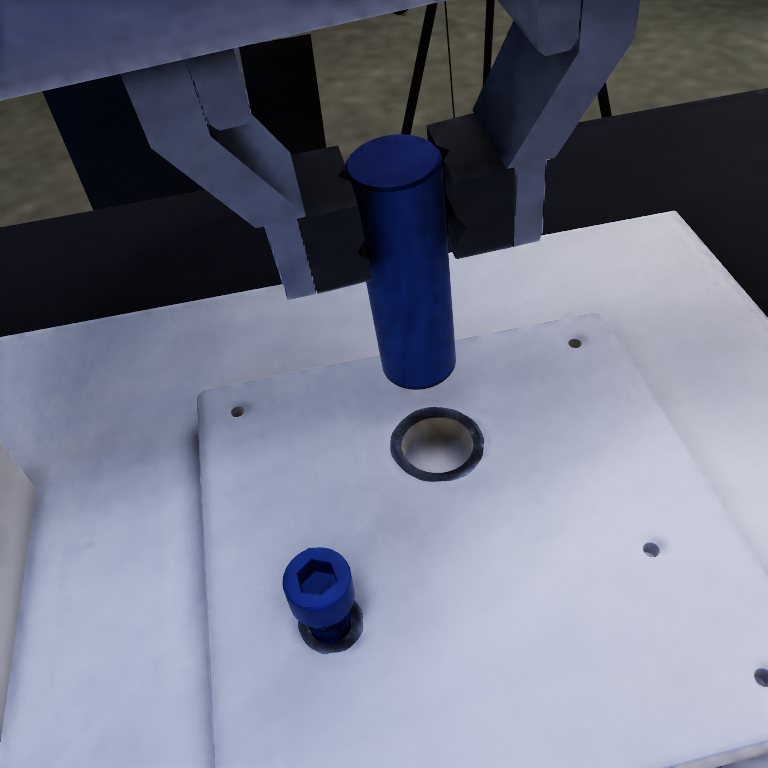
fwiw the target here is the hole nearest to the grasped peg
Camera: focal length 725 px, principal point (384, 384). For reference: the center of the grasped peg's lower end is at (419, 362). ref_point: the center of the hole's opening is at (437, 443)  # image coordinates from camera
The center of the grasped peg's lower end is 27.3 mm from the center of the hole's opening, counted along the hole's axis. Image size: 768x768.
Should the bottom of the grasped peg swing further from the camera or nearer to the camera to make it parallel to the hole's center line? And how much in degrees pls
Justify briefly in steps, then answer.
If it were straight, the grasped peg would be seen about 44° from end-on
It's seen about 42° from end-on
Its back end leans 44 - 42 = 2° nearer to the camera, so its bottom points further from the camera
Answer: nearer, 2°
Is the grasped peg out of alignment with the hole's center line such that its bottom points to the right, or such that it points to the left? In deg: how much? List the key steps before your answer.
Bottom at (419, 362)
30 mm back along its center line: (404, 252)
If it were straight, that would be at (413, 247)
The difference has a component of 9.0 px to the left
At about 5.54 px/mm, that's 9.0 / 5.54 = 1.6 mm
Its back end leans asin(1.6 / 30) = 3° that way, so its bottom points to the right
Answer: right, 3°
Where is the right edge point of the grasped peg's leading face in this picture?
(456, 359)
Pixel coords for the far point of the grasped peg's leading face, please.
(418, 335)
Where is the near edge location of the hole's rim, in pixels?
(438, 473)
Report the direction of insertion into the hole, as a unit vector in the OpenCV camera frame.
[0.07, 0.67, 0.74]
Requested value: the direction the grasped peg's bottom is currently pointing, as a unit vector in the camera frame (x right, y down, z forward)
[0.12, 0.64, 0.76]
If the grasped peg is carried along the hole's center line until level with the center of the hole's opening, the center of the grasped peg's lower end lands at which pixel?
(422, 441)
